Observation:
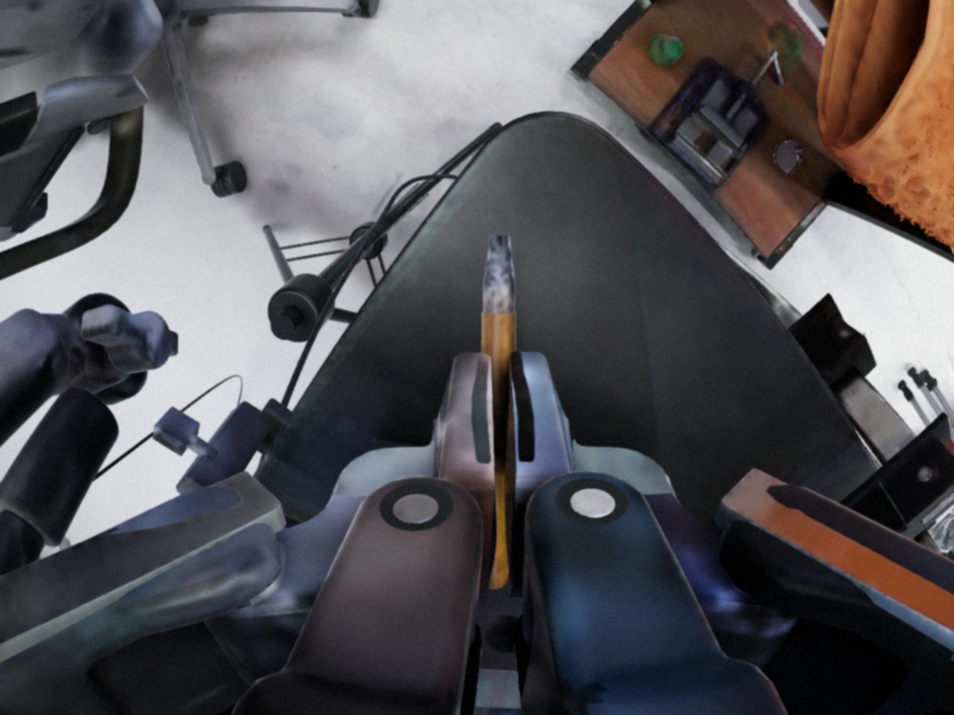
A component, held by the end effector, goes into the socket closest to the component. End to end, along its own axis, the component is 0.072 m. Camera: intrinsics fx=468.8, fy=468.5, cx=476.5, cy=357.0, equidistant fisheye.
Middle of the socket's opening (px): x=506, y=633
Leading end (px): x=493, y=582
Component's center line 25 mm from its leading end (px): x=495, y=488
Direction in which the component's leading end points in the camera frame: [0.00, 0.97, 0.26]
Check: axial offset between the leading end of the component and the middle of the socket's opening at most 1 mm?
No
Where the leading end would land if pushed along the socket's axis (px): x=487, y=603
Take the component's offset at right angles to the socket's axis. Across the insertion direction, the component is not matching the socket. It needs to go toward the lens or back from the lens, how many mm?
Toward the lens, 6.7 mm.
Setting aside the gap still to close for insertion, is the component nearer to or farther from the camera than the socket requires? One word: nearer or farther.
farther
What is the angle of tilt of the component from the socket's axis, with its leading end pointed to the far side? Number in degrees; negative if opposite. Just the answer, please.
-11.7
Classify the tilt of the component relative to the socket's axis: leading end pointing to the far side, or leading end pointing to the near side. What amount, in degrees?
11.7° to the near side
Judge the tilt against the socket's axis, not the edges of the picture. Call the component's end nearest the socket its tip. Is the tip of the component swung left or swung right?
It's swung right.
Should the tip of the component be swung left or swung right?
It should be swung left.
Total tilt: 15.5°
